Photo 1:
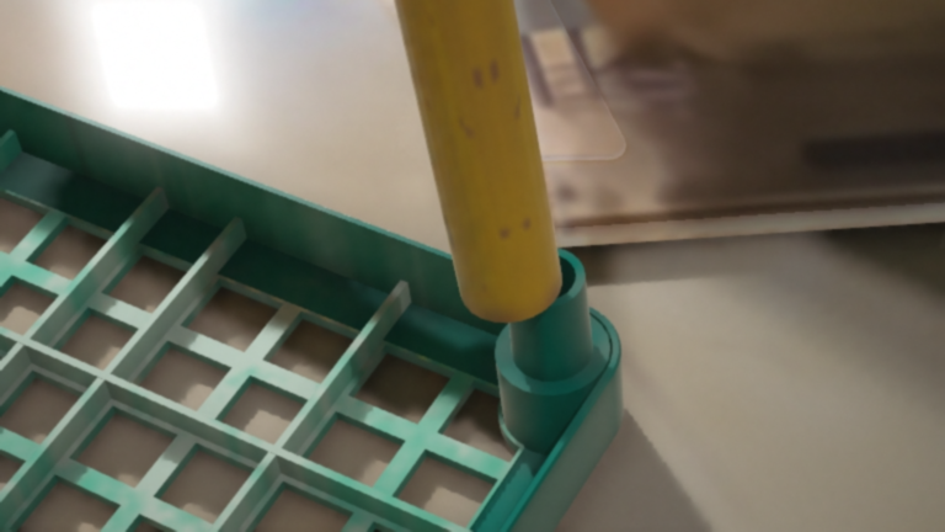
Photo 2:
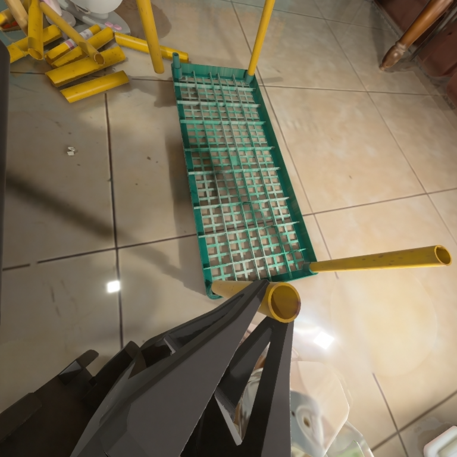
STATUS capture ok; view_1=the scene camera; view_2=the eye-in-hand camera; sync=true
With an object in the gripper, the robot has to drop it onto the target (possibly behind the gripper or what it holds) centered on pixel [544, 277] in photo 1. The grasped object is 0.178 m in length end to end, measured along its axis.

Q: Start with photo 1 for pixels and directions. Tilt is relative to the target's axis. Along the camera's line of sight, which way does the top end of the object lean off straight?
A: Away from the camera

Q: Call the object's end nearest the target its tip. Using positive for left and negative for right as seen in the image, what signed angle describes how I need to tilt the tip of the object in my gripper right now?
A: 3°

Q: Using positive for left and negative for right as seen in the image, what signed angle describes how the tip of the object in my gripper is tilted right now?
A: -3°

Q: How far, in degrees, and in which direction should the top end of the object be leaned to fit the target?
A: 3° to the right

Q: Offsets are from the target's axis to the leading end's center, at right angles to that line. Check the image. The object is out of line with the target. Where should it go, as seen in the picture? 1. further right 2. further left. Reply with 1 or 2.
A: 1

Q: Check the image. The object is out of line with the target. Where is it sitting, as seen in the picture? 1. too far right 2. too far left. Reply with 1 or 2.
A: 2

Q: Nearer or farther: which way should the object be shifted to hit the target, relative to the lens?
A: Farther

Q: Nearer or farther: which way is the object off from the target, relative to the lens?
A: Nearer

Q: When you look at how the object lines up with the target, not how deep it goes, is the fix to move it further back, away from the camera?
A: Yes
